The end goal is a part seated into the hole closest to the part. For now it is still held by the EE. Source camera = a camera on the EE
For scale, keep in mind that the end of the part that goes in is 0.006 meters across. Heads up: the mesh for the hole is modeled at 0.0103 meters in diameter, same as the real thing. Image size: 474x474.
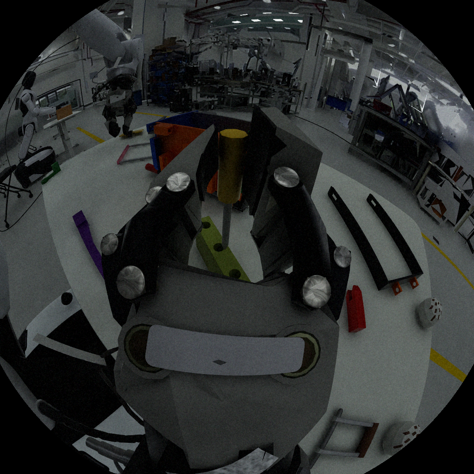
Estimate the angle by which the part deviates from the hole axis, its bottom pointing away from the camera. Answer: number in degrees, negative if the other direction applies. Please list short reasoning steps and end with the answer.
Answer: Bottom at (224, 248)
50 mm back along its center line: (227, 207)
If it were straight, that would be at (228, 205)
The difference has a component of 2.2 px towards the camera
At about 0.91 px/mm, that's 2.2 / 0.91 = 2.4 mm
Its top leans asin(2.4 / 50) = 3° that way, so its bottom points away from the camera
So: 3
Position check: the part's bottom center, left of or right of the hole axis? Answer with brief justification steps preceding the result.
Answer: Bottom at (224, 248), hole at (218, 247)
Gap along the axis ≈ 5.7 mm
Pushed straight in, it lands at (224, 252)
Its miss has a component of 6.0 px right
Scale that way ≈ 1.07 px/mm
Offset = 6.0 / 1.07 = 5.6 mm
So: right
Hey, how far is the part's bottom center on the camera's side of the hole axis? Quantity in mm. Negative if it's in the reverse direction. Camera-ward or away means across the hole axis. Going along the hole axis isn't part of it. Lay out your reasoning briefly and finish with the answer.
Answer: Bottom at (224, 248), hole at (218, 247)
Gap along the axis ≈ 5.7 mm
Pushed straight in, it lands at (224, 252)
Its miss has a component of 4.9 px towards the camera
Scale that way ≈ 0.86 px/mm
Offset = 4.9 / 0.86 = 5.7 mm
So: 5.7
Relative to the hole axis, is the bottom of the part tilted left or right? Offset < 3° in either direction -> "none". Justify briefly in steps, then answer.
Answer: Bottom at (224, 248)
50 mm back along its center line: (227, 207)
If it were straight, that would be at (228, 205)
The difference has a component of 0.7 px left
At about 1.43 px/mm, that's 0.7 / 1.43 = 0.5 mm
Its top leans asin(0.5 / 50) = 1° that way, so its bottom points right
So: none
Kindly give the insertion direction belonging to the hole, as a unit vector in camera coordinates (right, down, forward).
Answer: [-0.10, 0.65, 0.75]
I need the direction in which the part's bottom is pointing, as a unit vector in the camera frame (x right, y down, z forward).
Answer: [-0.09, 0.62, 0.78]
